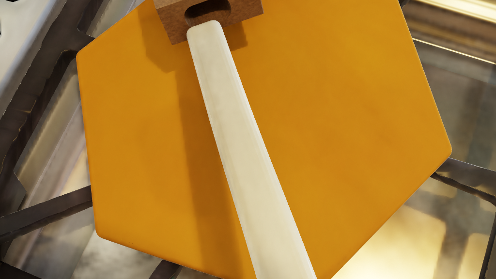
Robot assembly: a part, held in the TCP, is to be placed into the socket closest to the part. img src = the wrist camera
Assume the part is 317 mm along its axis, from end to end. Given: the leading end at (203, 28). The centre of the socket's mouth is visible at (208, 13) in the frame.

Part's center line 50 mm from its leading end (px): (228, 104)
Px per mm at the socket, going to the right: 2.4
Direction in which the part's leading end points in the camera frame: [-0.23, -0.68, 0.69]
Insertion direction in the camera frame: [-0.27, -0.79, 0.55]
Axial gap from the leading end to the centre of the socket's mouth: 5 mm
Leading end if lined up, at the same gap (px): (211, 21)
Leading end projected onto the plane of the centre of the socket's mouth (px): (200, 19)

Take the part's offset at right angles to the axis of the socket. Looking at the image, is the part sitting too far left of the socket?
Yes

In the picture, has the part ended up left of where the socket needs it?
Yes

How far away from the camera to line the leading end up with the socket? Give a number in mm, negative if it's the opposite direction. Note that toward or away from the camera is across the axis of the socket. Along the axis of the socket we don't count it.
-2

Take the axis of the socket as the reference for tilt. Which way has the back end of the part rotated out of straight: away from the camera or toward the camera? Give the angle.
Toward the camera, 10°

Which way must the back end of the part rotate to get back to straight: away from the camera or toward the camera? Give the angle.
Away from the camera, 10°
